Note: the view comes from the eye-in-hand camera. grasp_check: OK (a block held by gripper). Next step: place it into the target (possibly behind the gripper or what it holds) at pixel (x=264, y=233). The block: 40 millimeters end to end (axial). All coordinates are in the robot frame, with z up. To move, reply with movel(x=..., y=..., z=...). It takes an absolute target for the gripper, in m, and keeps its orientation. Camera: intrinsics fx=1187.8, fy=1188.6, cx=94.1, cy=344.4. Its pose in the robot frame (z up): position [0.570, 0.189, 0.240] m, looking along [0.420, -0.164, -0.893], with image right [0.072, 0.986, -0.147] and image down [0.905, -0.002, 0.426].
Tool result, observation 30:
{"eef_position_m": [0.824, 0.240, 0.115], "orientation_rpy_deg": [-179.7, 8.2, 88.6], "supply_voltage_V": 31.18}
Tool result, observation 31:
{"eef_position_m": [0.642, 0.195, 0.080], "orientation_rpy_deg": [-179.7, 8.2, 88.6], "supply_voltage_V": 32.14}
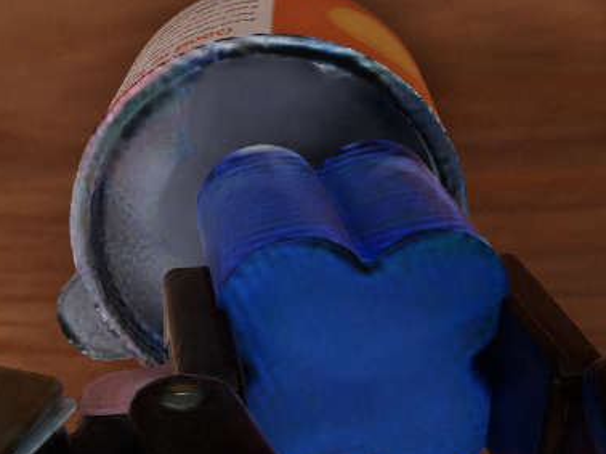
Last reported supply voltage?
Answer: 32.14 V

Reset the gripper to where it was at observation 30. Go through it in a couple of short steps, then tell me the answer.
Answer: Now at [0.642, 0.195, 0.080]
Move by [0.182, 0.045, 0.035]
x: 0.642 + 0.182 = 0.824
y: 0.195 + 0.045 = 0.240
z: 0.080 + 0.035 = 0.115
So: movel(x=0.824, y=0.240, z=0.115)

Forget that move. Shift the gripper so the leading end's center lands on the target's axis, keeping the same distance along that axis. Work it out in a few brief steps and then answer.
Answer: Now at [0.642, 0.195, 0.080]
Move by [-0.002, -0.008, 0.000]
x: 0.642 - 0.002 = 0.640
y: 0.195 - 0.008 = 0.187
z: 0.080 + 0.000 = 0.080
So: movel(x=0.640, y=0.187, z=0.080)

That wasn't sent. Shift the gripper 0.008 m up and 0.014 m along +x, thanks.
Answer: movel(x=0.656, y=0.195, z=0.088)
